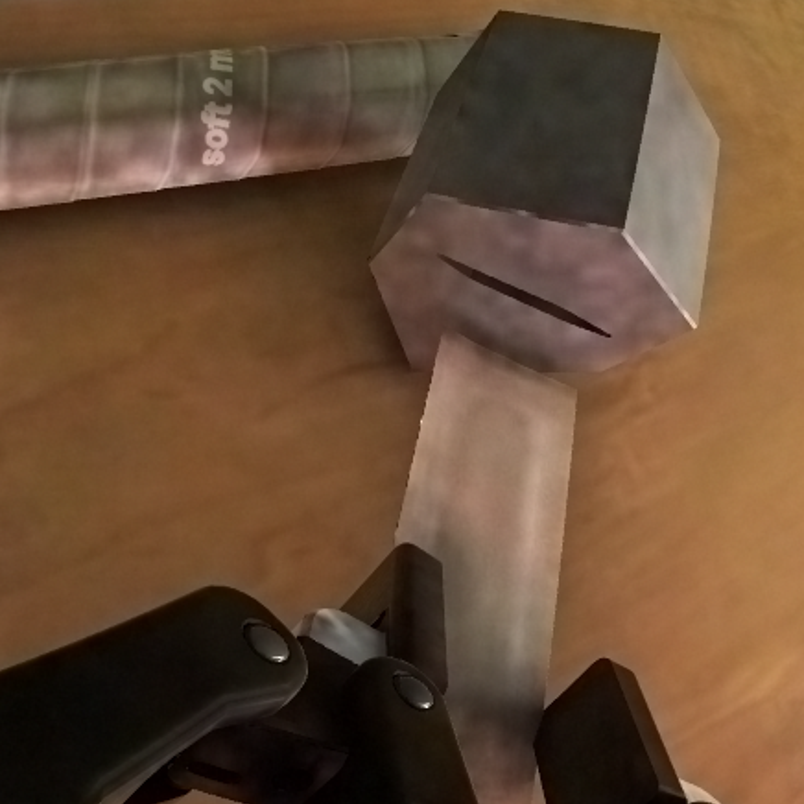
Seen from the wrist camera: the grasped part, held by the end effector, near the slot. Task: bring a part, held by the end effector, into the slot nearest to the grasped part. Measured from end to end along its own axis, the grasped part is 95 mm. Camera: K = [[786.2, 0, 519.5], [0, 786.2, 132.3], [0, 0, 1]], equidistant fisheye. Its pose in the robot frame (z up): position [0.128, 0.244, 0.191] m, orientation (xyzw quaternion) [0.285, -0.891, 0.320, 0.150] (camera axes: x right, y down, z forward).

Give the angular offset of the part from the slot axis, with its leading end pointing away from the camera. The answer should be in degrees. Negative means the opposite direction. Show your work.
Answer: If it were straight, the part would be seen about 67° from end-on
It's seen about 55° from end-on
Its back end leans 67 - 55 = 12° towards the camera, so its leading end points away from the camera
=> 12
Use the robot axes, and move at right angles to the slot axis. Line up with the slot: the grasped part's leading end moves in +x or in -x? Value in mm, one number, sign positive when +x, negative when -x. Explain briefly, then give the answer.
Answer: Move right ≈ -0.5 mm, along [-0.91, -0.19, 0.36]
Move away from the camera ≈ -26.2 mm, along [-0.35, -0.07, -0.93]
x: -0.5 × -0.91 + -26.2 × -0.35 = 9.6 mm
=> 9.6
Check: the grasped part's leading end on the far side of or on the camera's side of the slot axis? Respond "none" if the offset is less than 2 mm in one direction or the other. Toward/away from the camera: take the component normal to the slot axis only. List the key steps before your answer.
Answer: Leading end at (512, 360), slot at (526, 298)
Gap along the axis ≈ 2.5 mm
Pushed straight in, it lands at (514, 349)
Its miss has a component of 52.9 px away from the camera
Scale that way ≈ 2.02 px/mm
Offset = 52.9 / 2.02 = 26.2 mm
=> far side
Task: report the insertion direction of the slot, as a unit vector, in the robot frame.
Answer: [0.21, -0.98, 0.00]
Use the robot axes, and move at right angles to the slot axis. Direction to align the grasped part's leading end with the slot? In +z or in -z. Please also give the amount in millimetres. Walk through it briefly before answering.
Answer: Move right ≈ -0.5 mm, along [-0.91, -0.19, 0.36]
Move away from the camera ≈ -26.2 mm, along [-0.35, -0.07, -0.93]
z: -0.5 × 0.36 + -26.2 × -0.93 = 24.2 mm
=> +z, 24.2 mm
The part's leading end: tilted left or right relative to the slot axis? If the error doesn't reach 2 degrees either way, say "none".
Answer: left
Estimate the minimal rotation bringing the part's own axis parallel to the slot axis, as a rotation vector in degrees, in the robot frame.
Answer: [-13, -3, -1]
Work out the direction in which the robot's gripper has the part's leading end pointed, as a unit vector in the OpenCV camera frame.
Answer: [0.12, -0.62, 0.78]
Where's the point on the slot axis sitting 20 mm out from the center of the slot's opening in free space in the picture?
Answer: (500, 391)
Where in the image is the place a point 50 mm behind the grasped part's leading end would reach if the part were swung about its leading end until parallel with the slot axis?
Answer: (450, 576)
